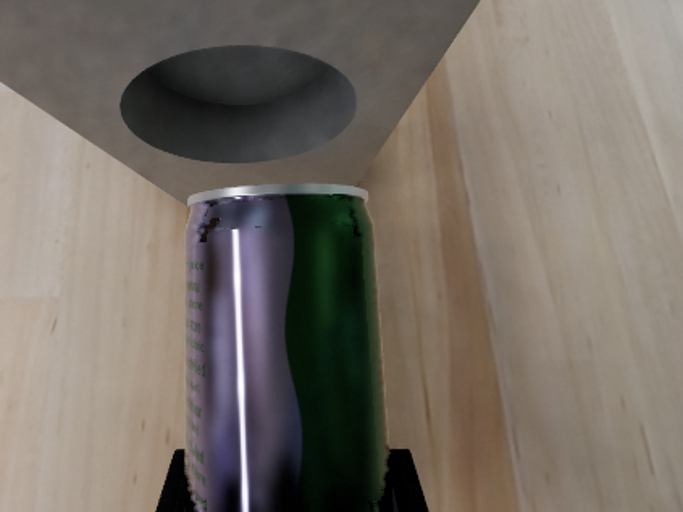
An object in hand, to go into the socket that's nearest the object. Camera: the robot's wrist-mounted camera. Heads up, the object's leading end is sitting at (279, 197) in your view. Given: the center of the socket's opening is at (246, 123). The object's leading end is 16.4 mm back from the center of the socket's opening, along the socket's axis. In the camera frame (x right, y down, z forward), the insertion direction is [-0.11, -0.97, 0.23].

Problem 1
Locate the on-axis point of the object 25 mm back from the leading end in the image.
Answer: (282, 285)
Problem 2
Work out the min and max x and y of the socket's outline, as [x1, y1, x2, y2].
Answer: [120, 46, 357, 163]
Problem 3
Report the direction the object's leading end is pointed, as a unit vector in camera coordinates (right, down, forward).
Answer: [-0.04, -0.99, 0.11]
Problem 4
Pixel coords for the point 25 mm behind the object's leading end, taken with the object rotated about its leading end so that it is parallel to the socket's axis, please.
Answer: (288, 286)
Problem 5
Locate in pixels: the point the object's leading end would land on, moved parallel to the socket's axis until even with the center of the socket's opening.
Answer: (274, 145)
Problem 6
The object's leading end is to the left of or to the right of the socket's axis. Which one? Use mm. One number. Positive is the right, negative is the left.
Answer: 7.1
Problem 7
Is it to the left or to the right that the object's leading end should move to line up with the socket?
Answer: left
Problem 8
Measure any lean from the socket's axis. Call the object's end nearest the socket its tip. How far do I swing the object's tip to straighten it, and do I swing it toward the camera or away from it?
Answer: 7°, away from the camera
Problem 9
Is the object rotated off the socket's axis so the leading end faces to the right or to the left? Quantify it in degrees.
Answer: 3° right
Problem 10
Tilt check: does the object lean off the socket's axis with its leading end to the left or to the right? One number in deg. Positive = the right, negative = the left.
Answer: 3
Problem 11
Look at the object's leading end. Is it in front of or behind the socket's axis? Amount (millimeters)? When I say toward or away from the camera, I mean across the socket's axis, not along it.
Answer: 15.3 mm behind
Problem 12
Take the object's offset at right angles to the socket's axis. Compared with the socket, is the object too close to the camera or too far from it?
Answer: Too far
